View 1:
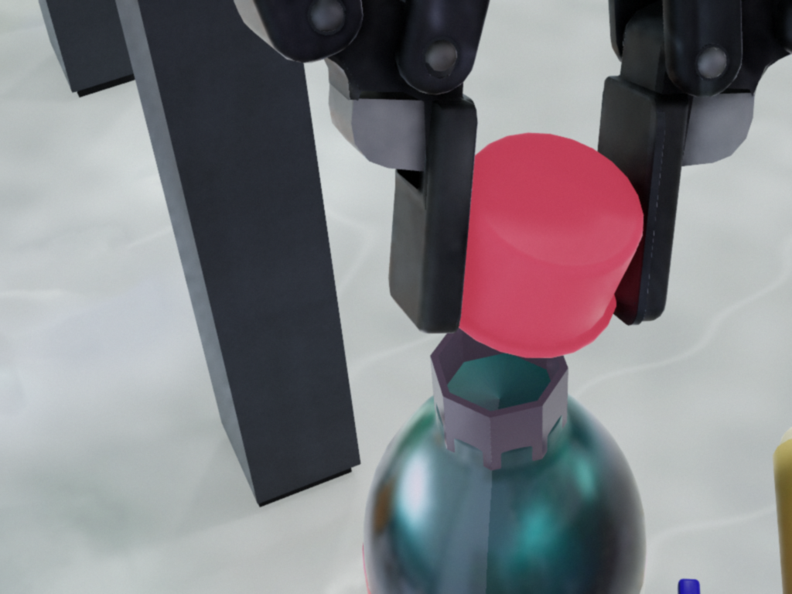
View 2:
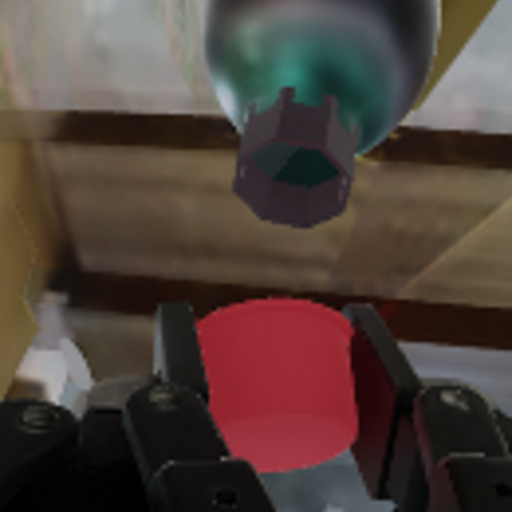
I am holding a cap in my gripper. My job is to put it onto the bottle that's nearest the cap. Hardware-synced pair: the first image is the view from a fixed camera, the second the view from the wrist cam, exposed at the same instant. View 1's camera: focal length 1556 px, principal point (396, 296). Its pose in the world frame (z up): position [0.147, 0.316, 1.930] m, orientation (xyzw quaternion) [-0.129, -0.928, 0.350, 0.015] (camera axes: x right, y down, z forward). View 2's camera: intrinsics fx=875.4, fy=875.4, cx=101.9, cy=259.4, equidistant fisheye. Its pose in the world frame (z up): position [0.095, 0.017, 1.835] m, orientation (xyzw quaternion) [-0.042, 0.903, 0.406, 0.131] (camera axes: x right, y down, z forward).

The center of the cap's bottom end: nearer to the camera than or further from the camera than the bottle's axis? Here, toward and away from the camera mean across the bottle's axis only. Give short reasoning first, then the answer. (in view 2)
View 2: leading end at (268, 343), bottle at (291, 185)
View 1: leading end at (520, 279), bottle at (498, 361)
Let g be the gap along the axis, d the offset away from view 2's camera, and s the offset to the right in view 2
s ≈ 1.4 mm
In view 2 it looks 30.2 mm out along the axis: 0.68 g + 0.74 d = 30.2
In view 1 it looks 13.7 mm out along the axis: 0.62 g - 0.75 d + 0.21 s = 13.7
Solving: g = 33.6 mm, d = 9.9 mm
So: Further

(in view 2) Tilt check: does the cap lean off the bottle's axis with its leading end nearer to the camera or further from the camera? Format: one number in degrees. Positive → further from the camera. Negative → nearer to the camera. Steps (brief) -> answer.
If it were straight, the cap would be seen about 53° from end-on
It's seen about 61° from end-on
Its back end leans 61 - 53 = 8° further from the camera, so its leading end points nearer to the camera
So: -8

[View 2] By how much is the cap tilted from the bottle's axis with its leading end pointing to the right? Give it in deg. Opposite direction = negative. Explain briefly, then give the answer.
Leading end at (268, 343)
20 mm back along its center line: (275, 440)
If it were straight, that would be at (250, 431)
The difference has a component of 26.6 px to the right
At about 5.58 px/mm, that's 26.6 / 5.58 = 4.8 mm
Its back end leans asin(4.8 / 20) = 14° that way, so its leading end points to the left
So: -14

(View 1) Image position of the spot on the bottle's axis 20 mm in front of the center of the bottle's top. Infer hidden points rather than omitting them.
(496, 291)

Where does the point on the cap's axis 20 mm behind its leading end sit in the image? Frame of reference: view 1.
(554, 202)

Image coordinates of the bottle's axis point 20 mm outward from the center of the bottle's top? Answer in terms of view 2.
(278, 254)

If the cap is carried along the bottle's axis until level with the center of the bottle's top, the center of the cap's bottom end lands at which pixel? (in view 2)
(291, 220)

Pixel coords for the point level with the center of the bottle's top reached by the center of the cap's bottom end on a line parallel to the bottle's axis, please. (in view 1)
(520, 400)

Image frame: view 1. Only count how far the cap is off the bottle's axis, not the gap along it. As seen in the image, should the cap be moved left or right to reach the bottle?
Left
